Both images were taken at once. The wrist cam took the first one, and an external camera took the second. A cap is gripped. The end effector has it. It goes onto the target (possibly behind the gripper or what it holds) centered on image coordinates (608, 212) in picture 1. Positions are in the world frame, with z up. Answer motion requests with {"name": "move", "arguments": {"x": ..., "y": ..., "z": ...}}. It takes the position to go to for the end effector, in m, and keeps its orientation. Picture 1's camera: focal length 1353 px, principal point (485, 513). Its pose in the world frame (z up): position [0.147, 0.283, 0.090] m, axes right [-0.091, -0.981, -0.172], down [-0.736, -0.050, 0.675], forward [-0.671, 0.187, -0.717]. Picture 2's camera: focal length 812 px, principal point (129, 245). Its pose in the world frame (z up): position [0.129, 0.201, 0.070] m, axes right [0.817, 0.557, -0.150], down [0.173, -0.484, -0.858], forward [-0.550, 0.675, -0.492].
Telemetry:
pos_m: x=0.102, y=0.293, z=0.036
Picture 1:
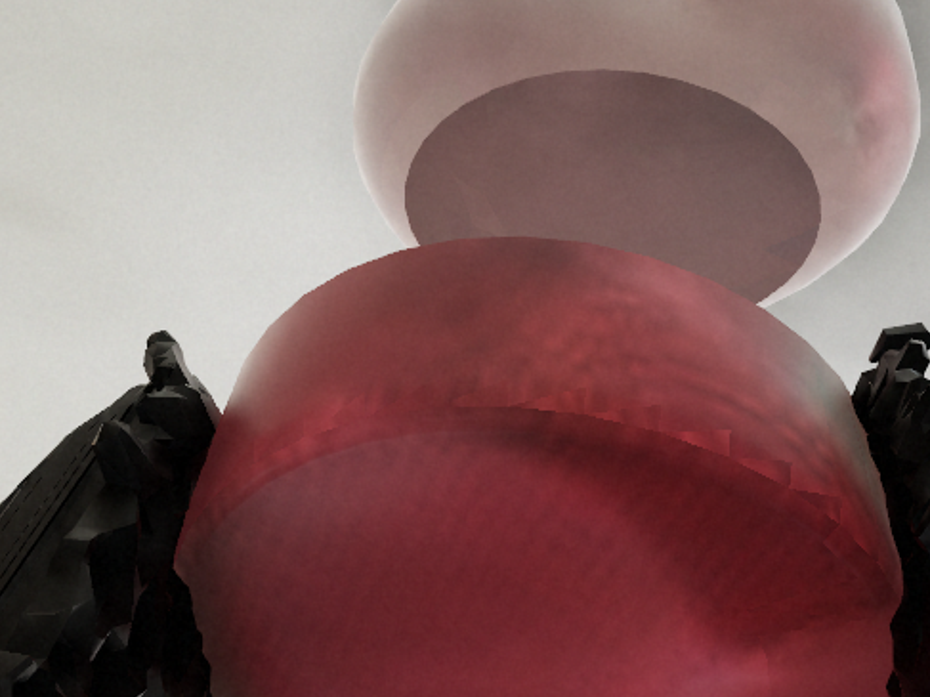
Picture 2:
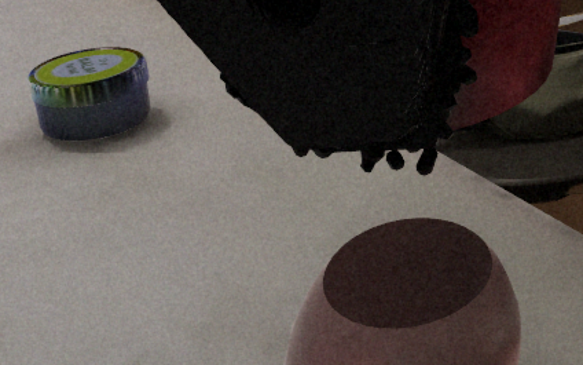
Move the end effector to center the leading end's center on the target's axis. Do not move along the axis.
{"name": "move", "arguments": {"x": 0.103, "y": 0.292, "z": 0.036}}
